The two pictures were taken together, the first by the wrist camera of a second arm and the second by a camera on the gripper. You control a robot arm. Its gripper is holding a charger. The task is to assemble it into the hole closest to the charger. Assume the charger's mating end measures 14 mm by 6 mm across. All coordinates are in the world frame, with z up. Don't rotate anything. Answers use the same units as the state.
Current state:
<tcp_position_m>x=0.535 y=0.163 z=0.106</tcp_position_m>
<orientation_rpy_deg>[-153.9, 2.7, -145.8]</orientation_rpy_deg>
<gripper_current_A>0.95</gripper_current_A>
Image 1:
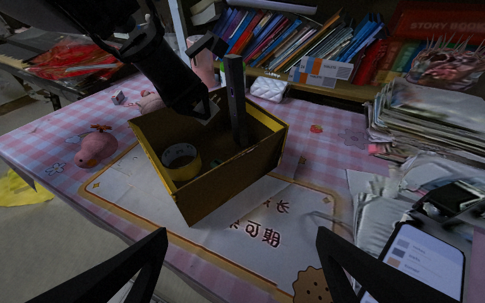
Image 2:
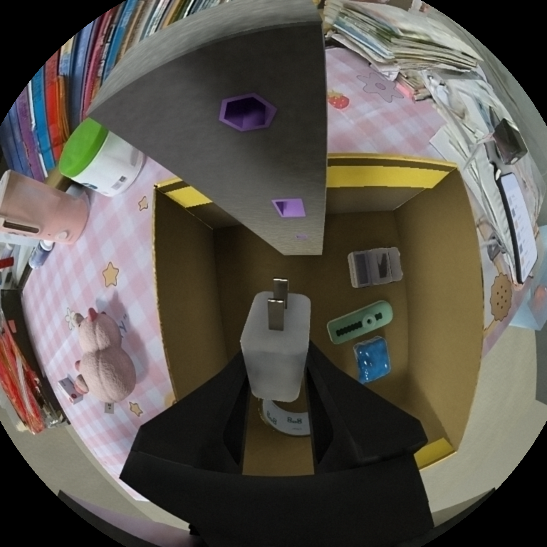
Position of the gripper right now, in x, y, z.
x=0.535 y=0.163 z=0.106
